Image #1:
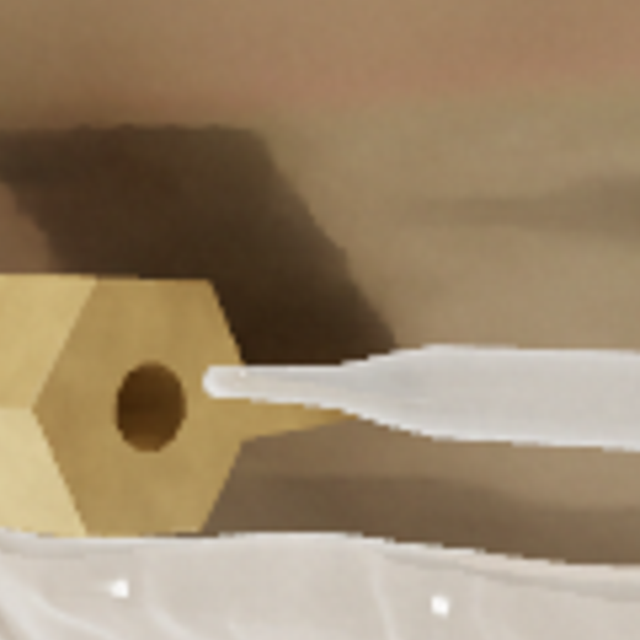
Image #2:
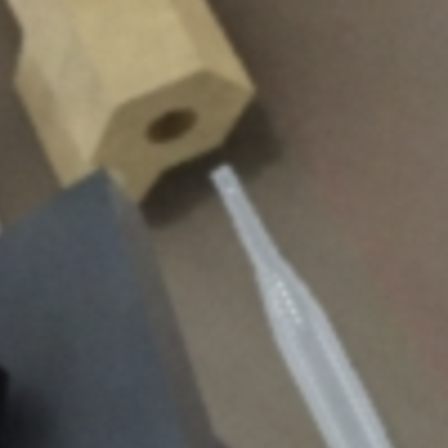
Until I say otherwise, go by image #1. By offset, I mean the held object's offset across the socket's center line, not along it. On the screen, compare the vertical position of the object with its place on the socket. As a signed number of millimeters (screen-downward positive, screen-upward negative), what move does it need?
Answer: +3 mm
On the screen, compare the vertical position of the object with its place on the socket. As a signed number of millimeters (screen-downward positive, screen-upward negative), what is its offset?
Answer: -3 mm
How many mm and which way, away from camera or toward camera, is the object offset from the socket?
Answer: 2 mm toward the camera.
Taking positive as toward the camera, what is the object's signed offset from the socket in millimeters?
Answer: +2 mm
